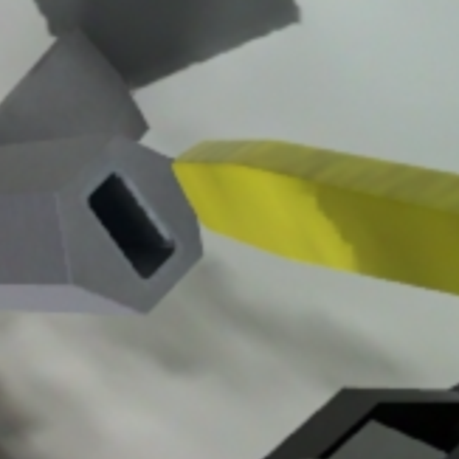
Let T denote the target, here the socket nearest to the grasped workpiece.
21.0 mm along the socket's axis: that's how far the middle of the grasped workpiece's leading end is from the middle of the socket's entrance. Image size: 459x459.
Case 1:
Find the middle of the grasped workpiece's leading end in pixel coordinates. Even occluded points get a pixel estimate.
[203, 183]

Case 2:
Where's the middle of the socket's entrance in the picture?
[132, 224]

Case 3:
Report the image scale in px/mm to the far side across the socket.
6.4

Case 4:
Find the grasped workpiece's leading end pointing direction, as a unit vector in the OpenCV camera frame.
[-0.30, -0.03, 0.95]

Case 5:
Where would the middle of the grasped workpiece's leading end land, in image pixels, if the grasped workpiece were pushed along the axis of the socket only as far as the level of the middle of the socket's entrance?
[111, 190]

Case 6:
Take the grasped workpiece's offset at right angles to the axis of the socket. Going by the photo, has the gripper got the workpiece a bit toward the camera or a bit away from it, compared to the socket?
A bit toward the camera, 3.0 mm.

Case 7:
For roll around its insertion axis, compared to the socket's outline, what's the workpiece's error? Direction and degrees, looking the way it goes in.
Clockwise 7°

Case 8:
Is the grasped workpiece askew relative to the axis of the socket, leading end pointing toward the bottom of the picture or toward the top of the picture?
Up

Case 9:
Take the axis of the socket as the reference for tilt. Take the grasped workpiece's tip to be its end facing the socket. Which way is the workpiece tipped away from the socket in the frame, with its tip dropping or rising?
rising

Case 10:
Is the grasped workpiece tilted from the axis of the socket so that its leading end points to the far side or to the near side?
Far side

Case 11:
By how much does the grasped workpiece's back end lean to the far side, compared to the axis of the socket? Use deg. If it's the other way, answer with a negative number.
-10
